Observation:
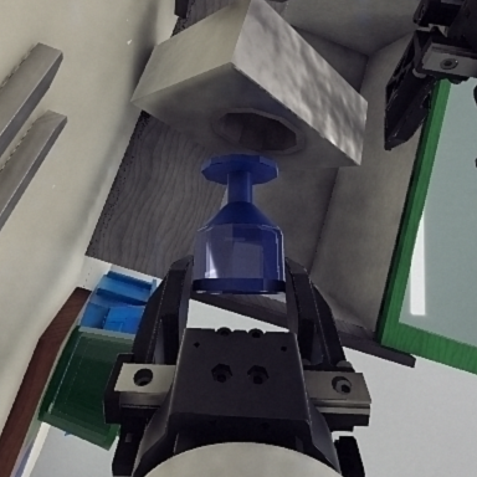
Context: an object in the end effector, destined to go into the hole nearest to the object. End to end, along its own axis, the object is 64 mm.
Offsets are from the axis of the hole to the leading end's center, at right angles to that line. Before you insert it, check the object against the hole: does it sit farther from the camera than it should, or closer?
Farther

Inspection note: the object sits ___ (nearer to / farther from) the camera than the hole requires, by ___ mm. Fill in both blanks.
Farther from, 18.4 mm

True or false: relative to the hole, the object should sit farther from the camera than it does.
False

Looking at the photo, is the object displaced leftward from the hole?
Yes

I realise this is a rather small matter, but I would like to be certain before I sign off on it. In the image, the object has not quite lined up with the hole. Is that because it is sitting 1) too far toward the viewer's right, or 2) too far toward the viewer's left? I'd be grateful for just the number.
2

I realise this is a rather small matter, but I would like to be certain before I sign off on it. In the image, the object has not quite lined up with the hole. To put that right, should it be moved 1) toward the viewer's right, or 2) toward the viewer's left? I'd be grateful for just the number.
1

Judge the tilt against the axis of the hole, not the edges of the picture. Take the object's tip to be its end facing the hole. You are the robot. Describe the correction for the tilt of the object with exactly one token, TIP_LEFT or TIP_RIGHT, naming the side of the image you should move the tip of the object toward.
TIP_RIGHT
